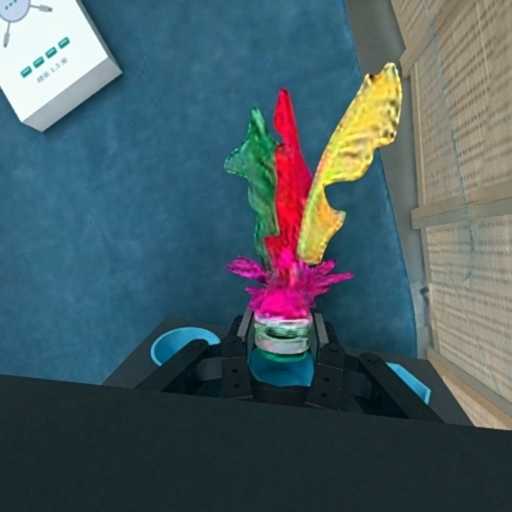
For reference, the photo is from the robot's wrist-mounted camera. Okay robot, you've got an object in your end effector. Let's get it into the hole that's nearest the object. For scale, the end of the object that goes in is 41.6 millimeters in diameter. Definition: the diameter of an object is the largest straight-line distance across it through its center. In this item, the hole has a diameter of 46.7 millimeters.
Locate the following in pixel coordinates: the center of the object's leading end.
(281, 351)
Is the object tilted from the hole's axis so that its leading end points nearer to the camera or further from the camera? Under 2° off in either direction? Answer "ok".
nearer
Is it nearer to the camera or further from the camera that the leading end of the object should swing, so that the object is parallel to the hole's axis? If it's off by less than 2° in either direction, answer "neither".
further
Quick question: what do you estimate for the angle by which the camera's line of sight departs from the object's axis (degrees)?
68°
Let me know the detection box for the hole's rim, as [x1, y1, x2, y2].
[251, 343, 316, 389]
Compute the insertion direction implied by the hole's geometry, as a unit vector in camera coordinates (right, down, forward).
[-0.08, 0.95, 0.30]
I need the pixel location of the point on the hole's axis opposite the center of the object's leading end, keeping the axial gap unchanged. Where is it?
(285, 352)
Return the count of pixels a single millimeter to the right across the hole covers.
1.4
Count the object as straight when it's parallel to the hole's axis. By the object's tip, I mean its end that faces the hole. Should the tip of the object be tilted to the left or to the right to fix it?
The tip should be tilted to the left.
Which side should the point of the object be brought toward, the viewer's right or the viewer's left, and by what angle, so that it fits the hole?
The viewer's left, 5°
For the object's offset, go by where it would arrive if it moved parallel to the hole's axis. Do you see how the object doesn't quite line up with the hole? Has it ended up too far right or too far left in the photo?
It's ended up too far left.
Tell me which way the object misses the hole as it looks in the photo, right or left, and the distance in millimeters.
Left, 2.8 millimeters
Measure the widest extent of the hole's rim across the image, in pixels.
66 px
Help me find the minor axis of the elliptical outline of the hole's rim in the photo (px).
44 px
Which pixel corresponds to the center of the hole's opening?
(283, 363)
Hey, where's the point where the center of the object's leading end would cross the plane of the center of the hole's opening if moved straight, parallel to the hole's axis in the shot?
(279, 363)
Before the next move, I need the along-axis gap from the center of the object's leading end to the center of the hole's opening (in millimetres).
10.1 mm
